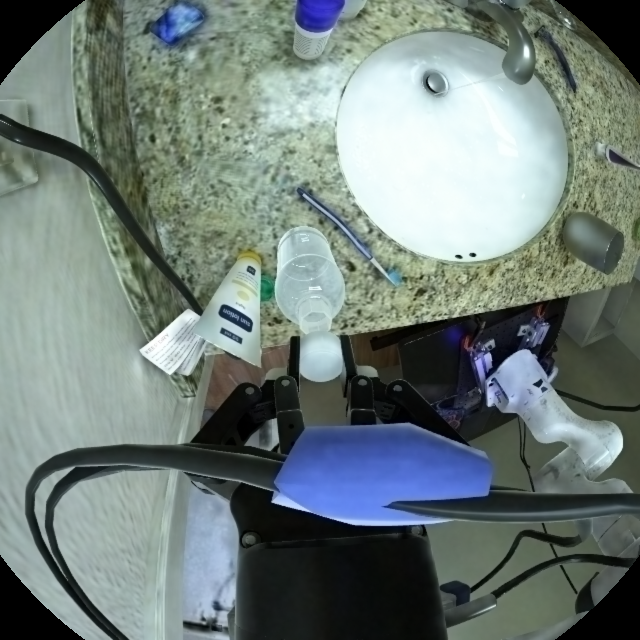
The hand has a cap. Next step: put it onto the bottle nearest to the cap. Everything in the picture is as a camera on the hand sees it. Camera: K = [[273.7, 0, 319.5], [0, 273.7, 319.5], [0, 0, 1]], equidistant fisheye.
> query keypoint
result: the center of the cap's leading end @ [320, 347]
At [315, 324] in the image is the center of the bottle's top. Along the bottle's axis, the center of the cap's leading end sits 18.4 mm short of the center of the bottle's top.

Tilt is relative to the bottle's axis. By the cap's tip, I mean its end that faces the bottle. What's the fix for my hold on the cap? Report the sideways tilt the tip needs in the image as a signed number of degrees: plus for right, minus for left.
-5°

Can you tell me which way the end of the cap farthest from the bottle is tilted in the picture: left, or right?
Left

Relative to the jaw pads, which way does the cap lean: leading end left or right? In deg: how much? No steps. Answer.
1° right

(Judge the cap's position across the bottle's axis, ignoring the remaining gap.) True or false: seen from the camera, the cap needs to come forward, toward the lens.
True

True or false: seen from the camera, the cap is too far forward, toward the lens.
False

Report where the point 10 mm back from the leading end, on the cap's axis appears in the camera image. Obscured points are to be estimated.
[320, 358]

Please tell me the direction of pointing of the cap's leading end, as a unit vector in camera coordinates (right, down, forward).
[-0.04, -0.59, 0.81]

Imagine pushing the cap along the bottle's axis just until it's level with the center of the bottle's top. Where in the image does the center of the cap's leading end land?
[316, 330]
